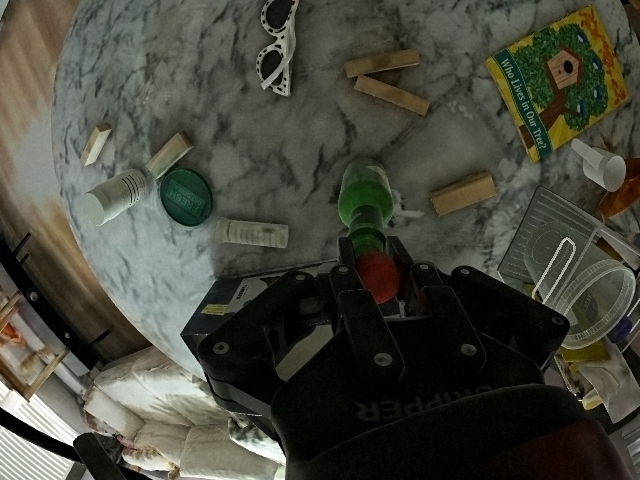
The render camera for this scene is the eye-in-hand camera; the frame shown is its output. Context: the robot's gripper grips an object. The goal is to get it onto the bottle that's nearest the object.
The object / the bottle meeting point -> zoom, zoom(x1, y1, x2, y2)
zoom(320, 200, 430, 310)
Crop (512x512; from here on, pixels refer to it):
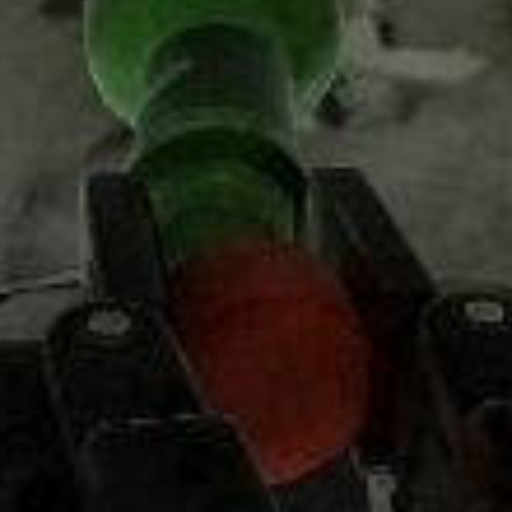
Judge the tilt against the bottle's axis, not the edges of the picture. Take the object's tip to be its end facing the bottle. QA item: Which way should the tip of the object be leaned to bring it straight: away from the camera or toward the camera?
The tip should be leaned 6° toward the camera.
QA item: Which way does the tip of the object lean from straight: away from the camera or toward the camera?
The tip leans 6° away from the camera.
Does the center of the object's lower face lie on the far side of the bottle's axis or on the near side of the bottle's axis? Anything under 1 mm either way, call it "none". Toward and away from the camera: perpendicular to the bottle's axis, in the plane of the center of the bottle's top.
Near side
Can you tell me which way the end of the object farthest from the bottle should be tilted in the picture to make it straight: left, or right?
Left
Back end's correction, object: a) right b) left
b
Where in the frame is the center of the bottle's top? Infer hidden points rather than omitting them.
[215, 278]
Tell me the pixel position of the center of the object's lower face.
[245, 330]
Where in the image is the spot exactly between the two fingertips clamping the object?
[217, 237]
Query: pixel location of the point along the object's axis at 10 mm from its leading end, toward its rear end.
[261, 374]
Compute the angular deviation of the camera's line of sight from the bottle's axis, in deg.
33°
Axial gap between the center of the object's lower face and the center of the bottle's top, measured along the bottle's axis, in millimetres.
20.6 mm
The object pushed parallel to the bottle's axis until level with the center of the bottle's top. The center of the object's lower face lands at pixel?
[243, 236]
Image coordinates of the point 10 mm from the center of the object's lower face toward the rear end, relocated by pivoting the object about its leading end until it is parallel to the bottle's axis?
[245, 383]
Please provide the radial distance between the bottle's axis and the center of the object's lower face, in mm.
7.2 mm
